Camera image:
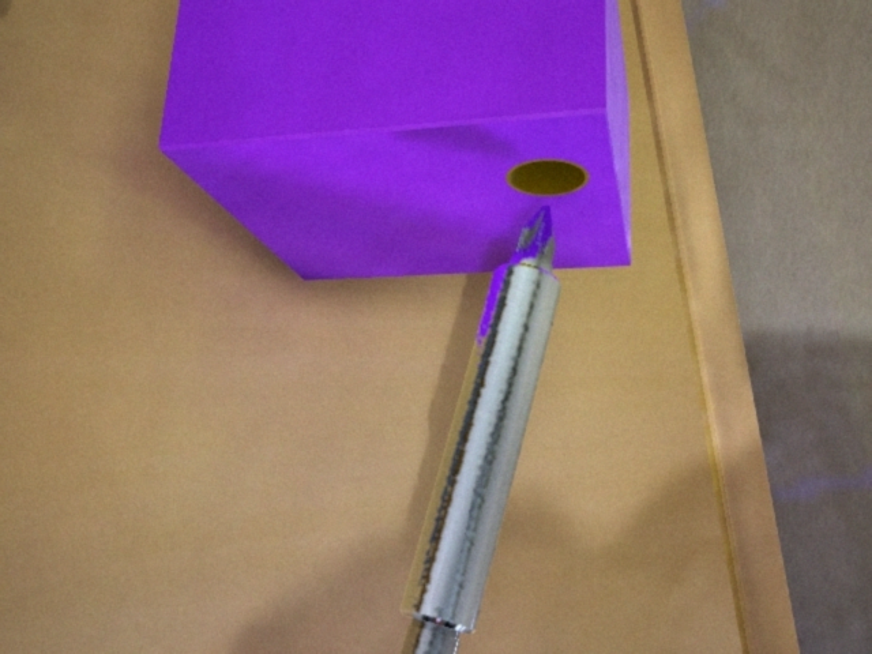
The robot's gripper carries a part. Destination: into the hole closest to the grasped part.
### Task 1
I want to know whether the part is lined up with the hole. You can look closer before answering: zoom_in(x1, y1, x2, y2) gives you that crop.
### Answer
zoom_in(350, 50, 730, 430)
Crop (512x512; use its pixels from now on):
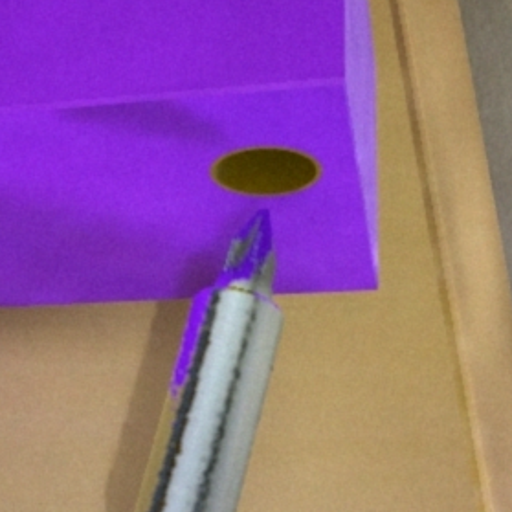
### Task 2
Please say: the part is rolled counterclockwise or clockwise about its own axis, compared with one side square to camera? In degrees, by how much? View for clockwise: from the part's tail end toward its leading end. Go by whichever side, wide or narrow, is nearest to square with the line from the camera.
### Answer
counterclockwise, 15°
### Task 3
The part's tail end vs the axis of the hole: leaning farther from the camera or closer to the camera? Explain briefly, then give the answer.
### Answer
If it were straight, the part would be seen about 66° from end-on
It's seen about 62° from end-on
Its tail end leans 66 - 62 = 4° closer to the camera, so its leading end points farther from the camera
Answer: closer
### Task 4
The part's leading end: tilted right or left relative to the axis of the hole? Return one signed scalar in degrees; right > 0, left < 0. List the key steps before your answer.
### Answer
Leading end at [265, 210]
30 mm back along its center line: [194, 481]
If it were straight, that would be at [261, 496]
The difference has a component of 66.8 px left
At about 10.45 px/mm, that's 66.8 / 10.45 = 6.4 mm
Its tail end leans asin(6.4 / 30) = 12° that way, so its leading end points right
Answer: 12
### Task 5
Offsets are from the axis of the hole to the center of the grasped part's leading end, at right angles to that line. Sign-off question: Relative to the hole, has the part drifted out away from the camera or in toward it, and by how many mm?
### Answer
In toward the camera, 3.4 mm
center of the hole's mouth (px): [265, 172]
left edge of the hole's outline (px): [215, 172]
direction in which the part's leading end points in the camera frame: [0.26, -0.91, 0.33]
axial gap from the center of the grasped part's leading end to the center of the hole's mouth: 6.1 mm
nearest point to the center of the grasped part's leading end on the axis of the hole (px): [264, 224]
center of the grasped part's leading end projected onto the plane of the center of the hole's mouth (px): [265, 157]
